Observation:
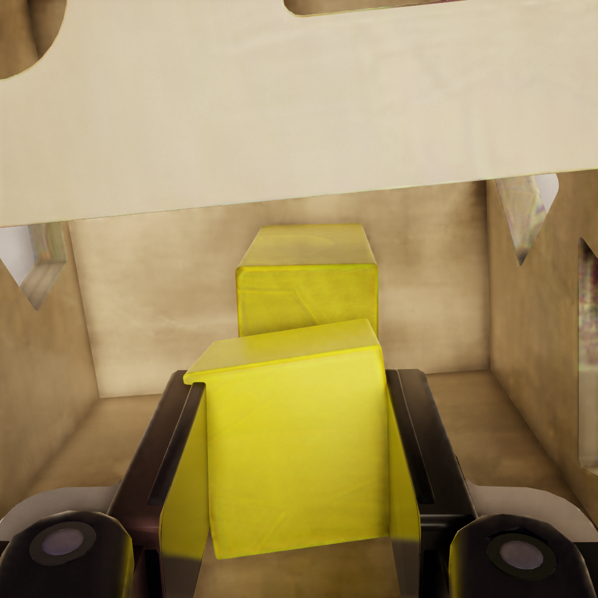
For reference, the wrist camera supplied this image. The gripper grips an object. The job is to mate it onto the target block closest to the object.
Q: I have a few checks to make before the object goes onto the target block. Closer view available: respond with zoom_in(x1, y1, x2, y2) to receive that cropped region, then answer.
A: zoom_in(120, 160, 490, 530)
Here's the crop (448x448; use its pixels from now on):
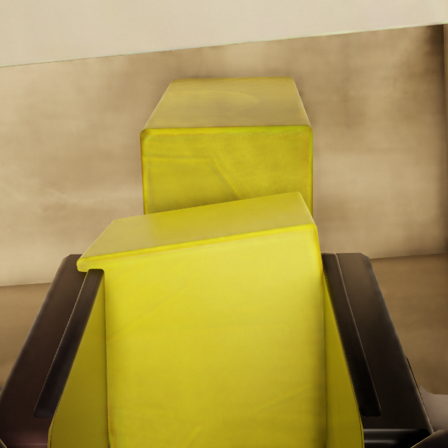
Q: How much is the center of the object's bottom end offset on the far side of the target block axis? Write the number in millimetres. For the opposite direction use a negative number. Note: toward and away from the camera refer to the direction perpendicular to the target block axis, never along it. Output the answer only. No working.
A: 9
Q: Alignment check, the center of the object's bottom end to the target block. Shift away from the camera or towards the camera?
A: Towards
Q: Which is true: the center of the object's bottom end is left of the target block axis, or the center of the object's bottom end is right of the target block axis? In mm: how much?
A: 0 mm
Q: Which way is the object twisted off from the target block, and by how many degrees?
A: Counterclockwise, 8°
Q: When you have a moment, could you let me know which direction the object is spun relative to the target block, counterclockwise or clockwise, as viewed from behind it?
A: Counterclockwise
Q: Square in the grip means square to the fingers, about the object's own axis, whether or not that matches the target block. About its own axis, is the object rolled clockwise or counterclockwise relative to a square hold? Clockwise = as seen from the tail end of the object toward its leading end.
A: Counterclockwise
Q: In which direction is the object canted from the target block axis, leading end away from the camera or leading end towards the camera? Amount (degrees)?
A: 8° away
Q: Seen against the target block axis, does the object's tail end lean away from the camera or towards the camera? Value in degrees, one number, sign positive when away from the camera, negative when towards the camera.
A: -8
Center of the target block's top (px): (227,211)
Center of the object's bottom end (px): (220,295)
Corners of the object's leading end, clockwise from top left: (111,219), (300,190), (327,371), (143,397)
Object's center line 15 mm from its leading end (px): (217,325)
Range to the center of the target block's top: 13.9 cm
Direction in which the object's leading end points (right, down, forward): [0.03, -0.12, 0.99]
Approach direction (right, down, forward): [0.03, -0.26, 0.97]
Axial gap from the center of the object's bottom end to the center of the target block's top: 15 mm
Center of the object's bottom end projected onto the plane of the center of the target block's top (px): (222,260)
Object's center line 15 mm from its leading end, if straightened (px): (217,340)
